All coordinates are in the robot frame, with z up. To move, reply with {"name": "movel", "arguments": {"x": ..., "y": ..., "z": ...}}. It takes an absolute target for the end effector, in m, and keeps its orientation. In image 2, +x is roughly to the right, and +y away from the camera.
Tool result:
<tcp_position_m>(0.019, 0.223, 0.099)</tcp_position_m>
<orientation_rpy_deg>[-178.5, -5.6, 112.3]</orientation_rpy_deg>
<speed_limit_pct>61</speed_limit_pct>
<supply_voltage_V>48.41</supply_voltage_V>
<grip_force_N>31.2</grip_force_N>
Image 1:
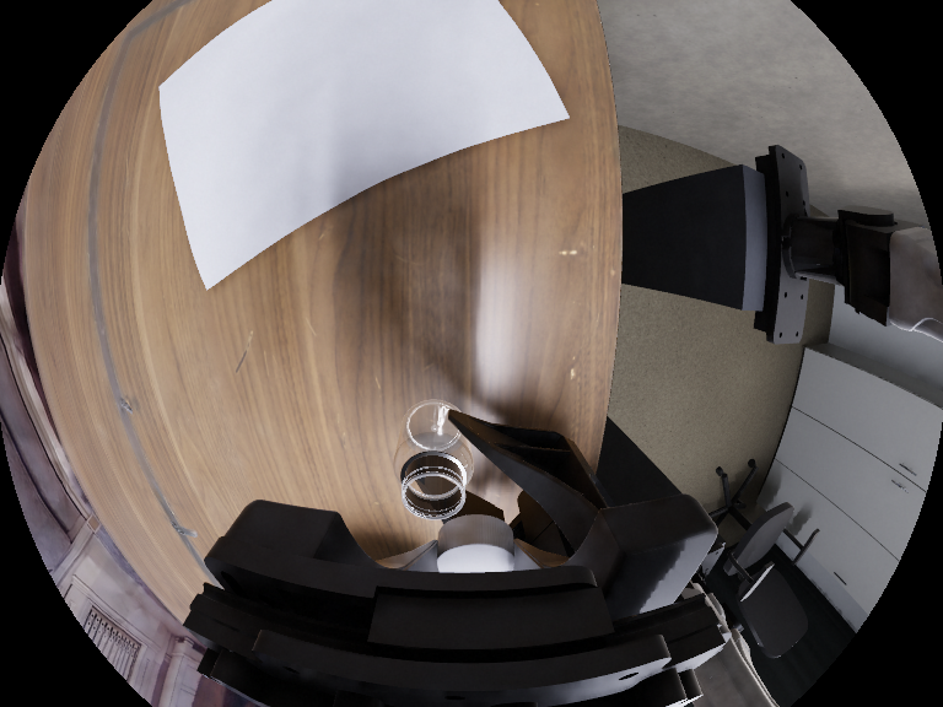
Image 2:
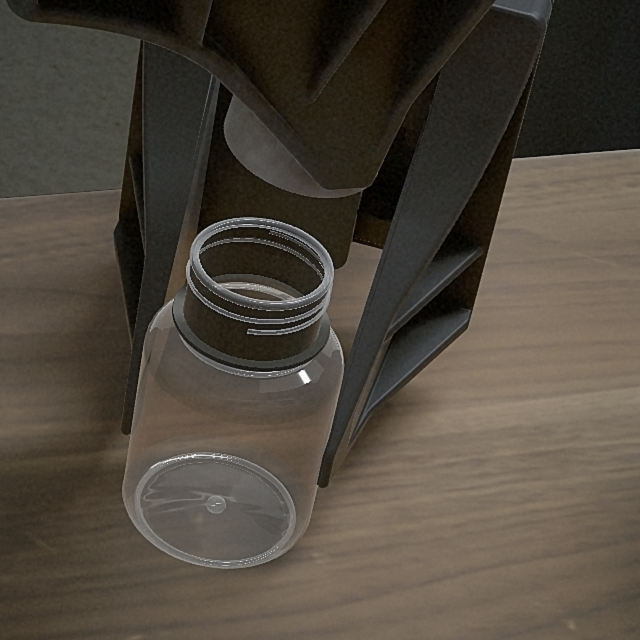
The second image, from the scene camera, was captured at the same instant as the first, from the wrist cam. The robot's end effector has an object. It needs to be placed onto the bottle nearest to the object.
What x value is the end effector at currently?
0.019
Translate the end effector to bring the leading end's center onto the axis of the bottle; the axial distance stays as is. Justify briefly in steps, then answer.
Now at (0.019, 0.223, 0.099)
Move by (-0.006, -0.024, 0.000)
x: 0.019 - 0.006 = 0.013
y: 0.223 - 0.024 = 0.199
z: 0.099 + 0.000 = 0.099
=> {"name": "movel", "arguments": {"x": 0.013, "y": 0.199, "z": 0.099}}
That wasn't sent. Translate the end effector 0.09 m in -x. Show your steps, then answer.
Now at (0.019, 0.223, 0.099)
Move by (-0.090, 0.000, 0.000)
x: 0.019 - 0.090 = -0.071
y: 0.223 + 0.000 = 0.223
z: 0.099 + 0.000 = 0.099
=> {"name": "movel", "arguments": {"x": -0.071, "y": 0.223, "z": 0.099}}
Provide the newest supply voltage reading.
48.41 V
